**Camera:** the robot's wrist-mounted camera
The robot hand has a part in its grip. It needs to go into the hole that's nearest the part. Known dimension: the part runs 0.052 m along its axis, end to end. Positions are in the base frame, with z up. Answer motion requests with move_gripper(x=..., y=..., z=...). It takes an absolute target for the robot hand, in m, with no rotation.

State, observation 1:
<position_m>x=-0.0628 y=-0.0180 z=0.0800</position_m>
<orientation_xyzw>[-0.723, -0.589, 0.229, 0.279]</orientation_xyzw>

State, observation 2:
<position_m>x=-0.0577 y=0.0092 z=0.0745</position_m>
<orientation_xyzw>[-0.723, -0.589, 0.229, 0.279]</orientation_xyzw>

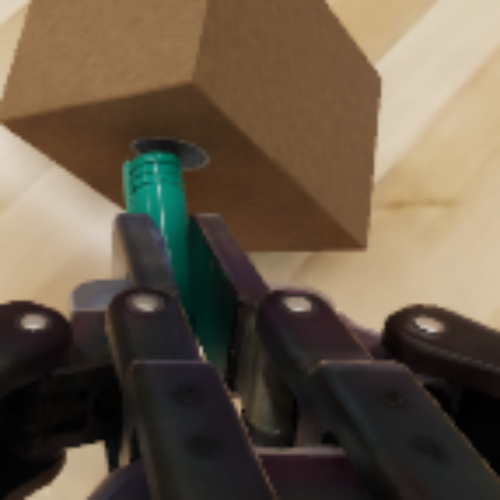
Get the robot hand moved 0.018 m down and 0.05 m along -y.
move_gripper(x=-0.0577, y=-0.0408, z=0.0565)
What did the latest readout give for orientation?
[-0.723, -0.589, 0.229, 0.279]
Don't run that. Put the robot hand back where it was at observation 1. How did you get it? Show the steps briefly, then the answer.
Now at x=-0.0577 y=0.0092 z=0.0745
Move by x=-0.0051 y=-0.0272 z=0.0055
x: -0.0577 - 0.0051 = -0.0628
y: 0.0092 - 0.0272 = -0.0180
z: 0.0745 + 0.0055 = 0.0800
=> move_gripper(x=-0.0628, y=-0.0180, z=0.0800)
